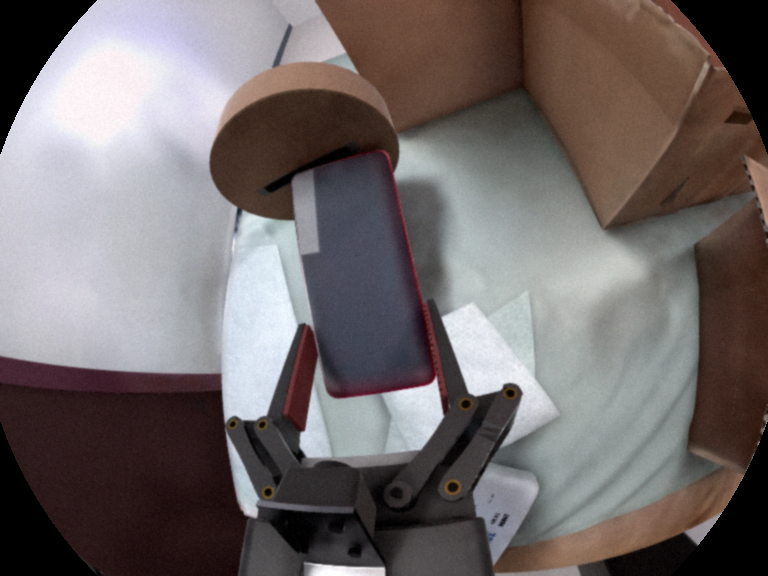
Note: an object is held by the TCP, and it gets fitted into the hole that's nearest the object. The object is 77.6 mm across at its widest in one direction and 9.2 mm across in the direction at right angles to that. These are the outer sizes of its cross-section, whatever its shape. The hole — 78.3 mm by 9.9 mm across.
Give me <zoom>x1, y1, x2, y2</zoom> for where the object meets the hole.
<zoom>160, 130, 560, 530</zoom>
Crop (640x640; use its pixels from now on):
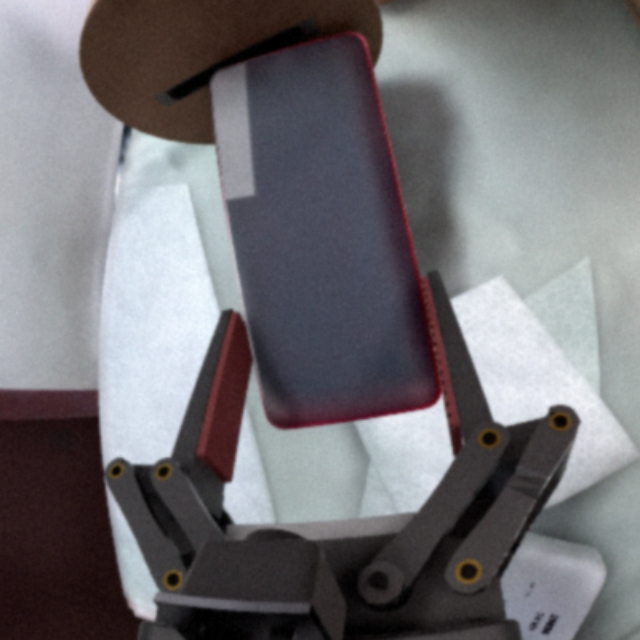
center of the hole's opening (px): (232, 64)
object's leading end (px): (284, 52)
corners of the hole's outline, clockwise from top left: (165, 92), (298, 25), (307, 37), (177, 100)
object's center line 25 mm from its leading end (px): (292, 98)
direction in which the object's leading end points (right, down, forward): [-0.20, -0.98, 0.07]
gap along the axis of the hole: 3.8 mm
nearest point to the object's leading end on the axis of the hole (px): (232, 70)
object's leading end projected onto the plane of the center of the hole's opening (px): (283, 47)
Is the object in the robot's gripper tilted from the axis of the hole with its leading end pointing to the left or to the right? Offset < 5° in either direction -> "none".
none
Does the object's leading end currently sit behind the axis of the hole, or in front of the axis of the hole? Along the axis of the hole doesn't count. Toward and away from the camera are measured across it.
in front
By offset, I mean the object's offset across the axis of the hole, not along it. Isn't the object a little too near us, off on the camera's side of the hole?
Yes
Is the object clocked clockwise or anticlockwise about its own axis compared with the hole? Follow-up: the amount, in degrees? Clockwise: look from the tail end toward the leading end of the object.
11° clockwise
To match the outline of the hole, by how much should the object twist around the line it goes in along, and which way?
Anticlockwise, 11°.
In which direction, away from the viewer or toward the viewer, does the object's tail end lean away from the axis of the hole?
away
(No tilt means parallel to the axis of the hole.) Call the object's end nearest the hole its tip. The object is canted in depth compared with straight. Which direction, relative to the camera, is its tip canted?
Toward the camera
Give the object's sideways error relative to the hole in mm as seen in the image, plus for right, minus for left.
+25.9 mm
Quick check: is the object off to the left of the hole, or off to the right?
It's off to the right.
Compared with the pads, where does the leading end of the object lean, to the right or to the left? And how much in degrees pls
1° left
